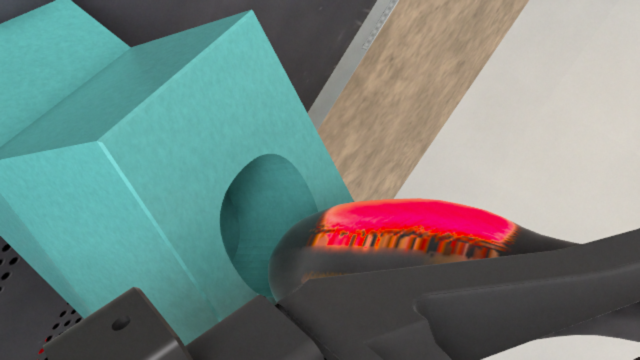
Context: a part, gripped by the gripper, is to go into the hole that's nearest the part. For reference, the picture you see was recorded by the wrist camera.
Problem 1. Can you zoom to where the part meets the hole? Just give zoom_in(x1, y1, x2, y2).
zoom_in(180, 0, 540, 360)
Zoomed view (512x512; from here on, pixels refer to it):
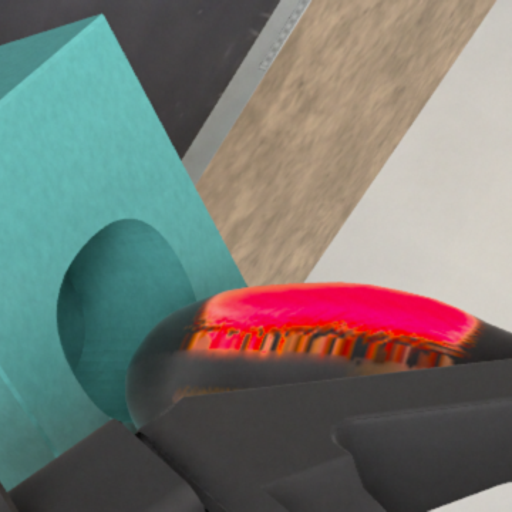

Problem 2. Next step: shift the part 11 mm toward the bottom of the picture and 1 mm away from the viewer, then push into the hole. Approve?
No. That move goes the wrong way. Tilt the part's tail end 3.9 degrees toward the top of the picture and 7.0 degrees toward the viewer, pivoting on its leading end. Move the part 11 mm toward the top of the picture and 1 mm away from the viewer. Then guide it straight in.
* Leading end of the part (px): (151, 384)
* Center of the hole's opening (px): (132, 319)
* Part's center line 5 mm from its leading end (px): (177, 386)
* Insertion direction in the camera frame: [-0.76, 0.08, 0.65]
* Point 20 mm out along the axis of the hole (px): (226, 314)
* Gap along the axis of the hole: 5 mm
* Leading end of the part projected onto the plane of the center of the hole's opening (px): (131, 384)
